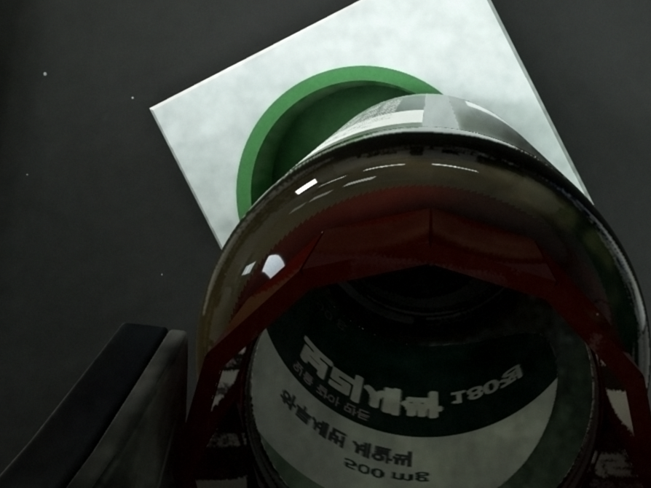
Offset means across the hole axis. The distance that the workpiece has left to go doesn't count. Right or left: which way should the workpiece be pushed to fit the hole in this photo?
It should be pushed to the left.

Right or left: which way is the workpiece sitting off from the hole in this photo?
right

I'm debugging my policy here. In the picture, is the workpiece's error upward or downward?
Downward

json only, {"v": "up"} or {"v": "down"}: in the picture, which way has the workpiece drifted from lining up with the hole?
{"v": "down"}

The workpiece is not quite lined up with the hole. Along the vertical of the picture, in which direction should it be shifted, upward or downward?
Upward

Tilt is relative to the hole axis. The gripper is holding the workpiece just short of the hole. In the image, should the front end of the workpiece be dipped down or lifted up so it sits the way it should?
down

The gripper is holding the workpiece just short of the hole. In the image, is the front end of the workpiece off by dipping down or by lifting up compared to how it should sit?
up
